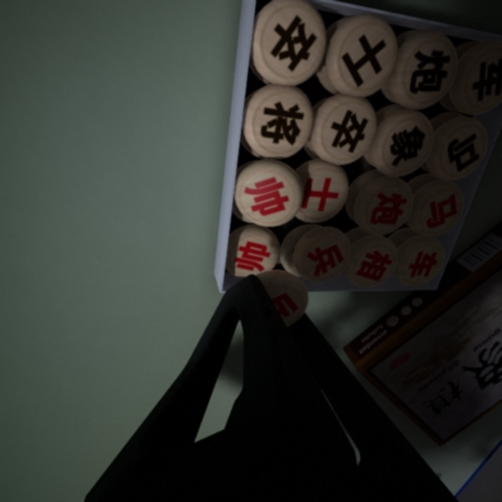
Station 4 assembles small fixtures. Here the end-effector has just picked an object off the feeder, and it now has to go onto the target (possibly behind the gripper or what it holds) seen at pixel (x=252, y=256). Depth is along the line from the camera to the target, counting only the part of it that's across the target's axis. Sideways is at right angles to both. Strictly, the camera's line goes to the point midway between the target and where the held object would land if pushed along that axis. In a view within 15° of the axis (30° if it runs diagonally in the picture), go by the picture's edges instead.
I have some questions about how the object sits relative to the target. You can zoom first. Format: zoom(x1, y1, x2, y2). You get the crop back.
zoom(200, 200, 370, 370)
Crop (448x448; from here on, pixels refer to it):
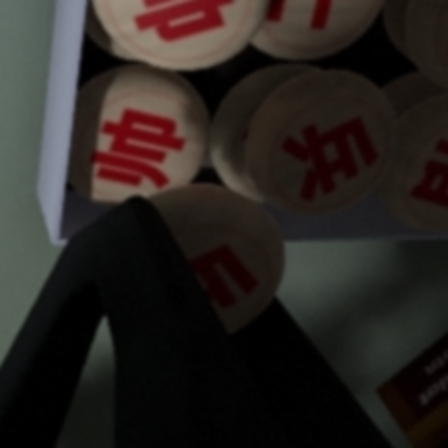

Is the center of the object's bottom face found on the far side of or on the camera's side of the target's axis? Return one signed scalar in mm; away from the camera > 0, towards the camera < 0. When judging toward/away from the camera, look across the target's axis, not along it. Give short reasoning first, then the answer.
Leading end at (187,247), target at (139,149)
Gap along the axis ≈ 26.9 mm
Pushed straight on, it lands at (143,160)
Its miss has a component of 12.5 px away from the camera
Scale that way ≈ 5.06 px/mm
Offset = 12.5 / 5.06 = 2.5 mm
Final answer: +2.5

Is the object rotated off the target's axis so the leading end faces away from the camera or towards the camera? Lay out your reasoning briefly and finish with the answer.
Leading end at (187,247)
10 mm back along its center line: (199,294)
If it were straight, that would be at (207,287)
The difference has a component of 3.6 px away from the camera
At about 5.65 px/mm, that's 3.6 / 5.65 = 0.6 mm
Its rear end leans asin(0.6 / 10) = 3° that way, so its leading end points towards the camera
Final answer: towards

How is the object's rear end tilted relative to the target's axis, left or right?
left
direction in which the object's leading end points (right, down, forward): [-0.11, -0.56, 0.82]
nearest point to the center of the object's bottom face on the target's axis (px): (182,234)
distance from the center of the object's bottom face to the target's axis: 2.5 mm
